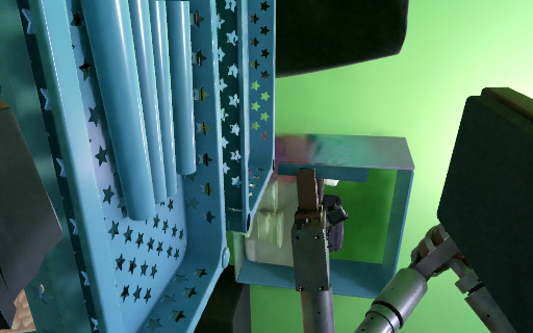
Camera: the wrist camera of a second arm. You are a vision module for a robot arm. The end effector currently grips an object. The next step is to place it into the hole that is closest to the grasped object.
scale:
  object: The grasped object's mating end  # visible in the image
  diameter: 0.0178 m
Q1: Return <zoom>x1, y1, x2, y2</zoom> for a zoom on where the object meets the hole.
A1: <zoom>220, 120, 330, 230</zoom>
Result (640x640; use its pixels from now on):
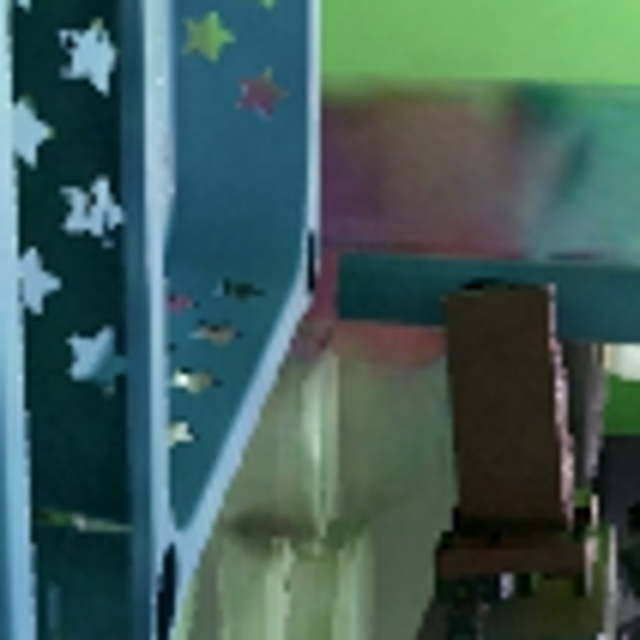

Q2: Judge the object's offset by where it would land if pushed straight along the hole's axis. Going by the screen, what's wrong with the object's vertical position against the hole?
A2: It's low

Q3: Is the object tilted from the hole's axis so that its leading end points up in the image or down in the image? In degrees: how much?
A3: 0°

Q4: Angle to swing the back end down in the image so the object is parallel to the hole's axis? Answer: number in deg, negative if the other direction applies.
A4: 0

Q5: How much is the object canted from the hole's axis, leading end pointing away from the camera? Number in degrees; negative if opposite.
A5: -1
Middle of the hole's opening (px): (311, 262)
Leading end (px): (337, 285)
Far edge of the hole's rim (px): (316, 262)
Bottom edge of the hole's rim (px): (308, 300)
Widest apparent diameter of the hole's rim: 77 px
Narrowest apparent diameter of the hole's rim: 11 px
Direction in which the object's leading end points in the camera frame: [-0.99, -0.07, 0.15]
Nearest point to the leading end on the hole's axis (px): (330, 263)
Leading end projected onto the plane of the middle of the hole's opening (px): (318, 284)
